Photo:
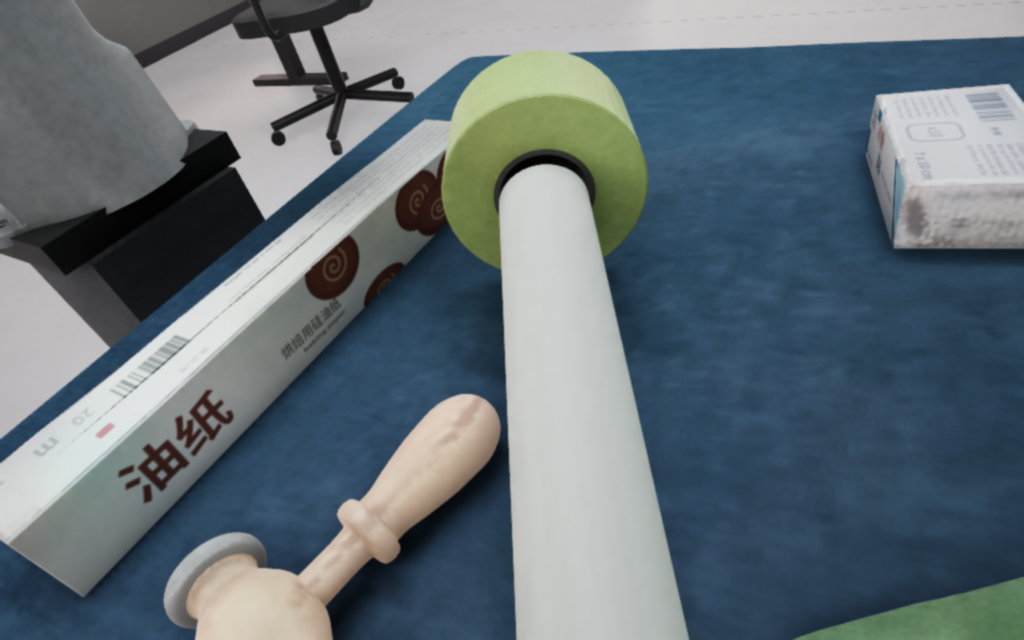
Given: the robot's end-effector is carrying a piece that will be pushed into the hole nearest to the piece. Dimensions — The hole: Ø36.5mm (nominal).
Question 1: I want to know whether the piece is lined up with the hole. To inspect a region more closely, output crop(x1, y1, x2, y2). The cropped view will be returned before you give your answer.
crop(350, 40, 760, 450)
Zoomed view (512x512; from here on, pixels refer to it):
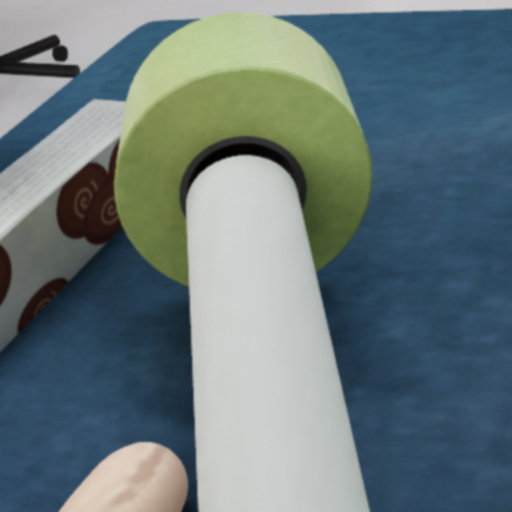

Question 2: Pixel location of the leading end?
[242, 204]

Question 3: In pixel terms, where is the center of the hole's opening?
[242, 195]

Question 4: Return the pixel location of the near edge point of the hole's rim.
[237, 143]

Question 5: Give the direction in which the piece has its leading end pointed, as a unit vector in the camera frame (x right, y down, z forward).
[-0.04, -0.72, 0.69]

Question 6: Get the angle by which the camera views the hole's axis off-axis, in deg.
31°

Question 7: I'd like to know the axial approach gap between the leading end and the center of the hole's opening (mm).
6.1 mm

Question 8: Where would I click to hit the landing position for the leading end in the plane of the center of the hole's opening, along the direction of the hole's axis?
[241, 194]

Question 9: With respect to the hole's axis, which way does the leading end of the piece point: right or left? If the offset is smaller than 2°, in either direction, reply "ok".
ok

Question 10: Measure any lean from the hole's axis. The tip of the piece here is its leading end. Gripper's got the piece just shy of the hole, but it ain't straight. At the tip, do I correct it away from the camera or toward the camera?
Away

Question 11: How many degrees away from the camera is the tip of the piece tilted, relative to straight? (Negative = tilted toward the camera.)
-4°

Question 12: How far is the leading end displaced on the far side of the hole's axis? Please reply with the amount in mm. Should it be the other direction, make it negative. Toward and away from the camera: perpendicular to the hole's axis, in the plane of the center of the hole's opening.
-0.4

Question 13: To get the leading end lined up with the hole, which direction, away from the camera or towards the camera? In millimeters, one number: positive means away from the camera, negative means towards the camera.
+0.4
